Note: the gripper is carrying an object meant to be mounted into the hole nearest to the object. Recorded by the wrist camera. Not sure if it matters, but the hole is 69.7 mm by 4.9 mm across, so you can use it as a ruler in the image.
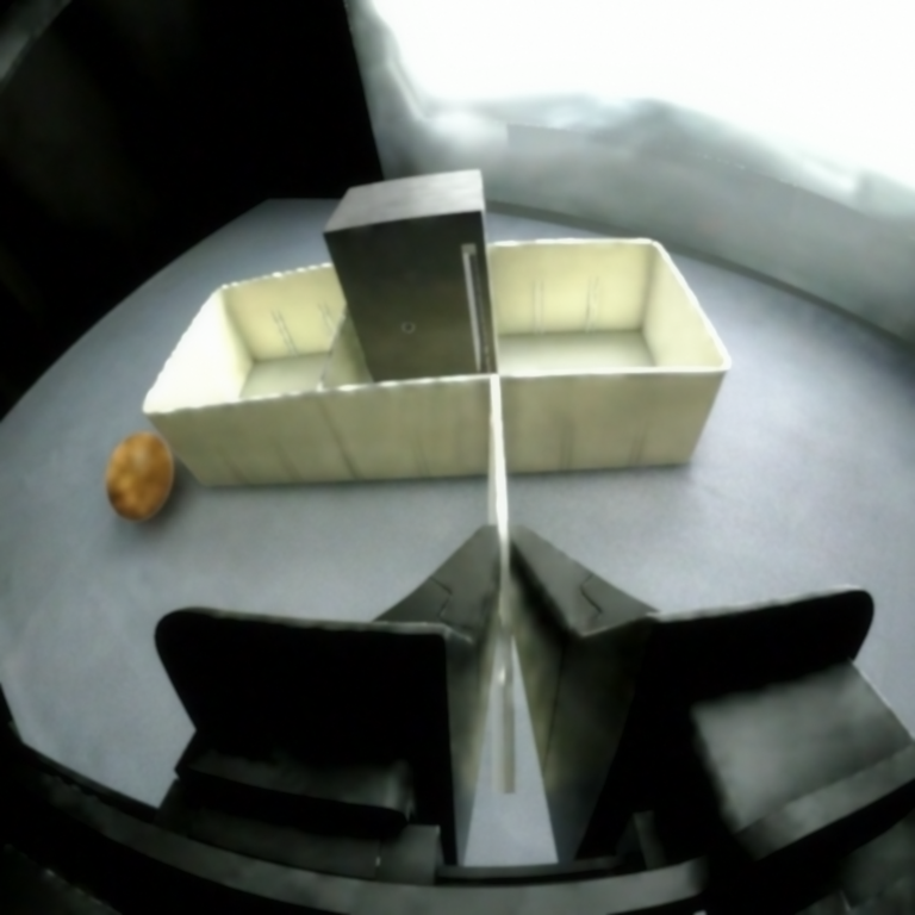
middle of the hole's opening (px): (477, 320)
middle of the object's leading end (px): (492, 449)
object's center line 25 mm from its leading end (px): (494, 505)
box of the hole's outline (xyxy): [463, 252, 489, 376]
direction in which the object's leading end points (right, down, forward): [0.02, -0.75, 0.67]

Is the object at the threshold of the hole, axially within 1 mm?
no
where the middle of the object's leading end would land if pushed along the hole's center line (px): (488, 332)
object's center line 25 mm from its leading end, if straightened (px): (494, 509)

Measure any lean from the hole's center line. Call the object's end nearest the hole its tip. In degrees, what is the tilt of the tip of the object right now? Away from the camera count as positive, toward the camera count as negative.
+5°

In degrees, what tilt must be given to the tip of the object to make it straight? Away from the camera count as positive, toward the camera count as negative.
-5°

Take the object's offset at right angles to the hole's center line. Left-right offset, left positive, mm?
-4 mm

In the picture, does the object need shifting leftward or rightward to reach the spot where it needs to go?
It needs shifting leftward.

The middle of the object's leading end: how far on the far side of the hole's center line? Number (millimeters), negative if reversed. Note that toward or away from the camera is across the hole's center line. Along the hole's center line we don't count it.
+7

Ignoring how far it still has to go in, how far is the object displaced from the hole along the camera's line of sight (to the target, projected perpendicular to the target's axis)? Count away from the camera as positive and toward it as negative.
+7 mm

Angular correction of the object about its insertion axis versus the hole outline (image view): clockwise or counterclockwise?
counterclockwise
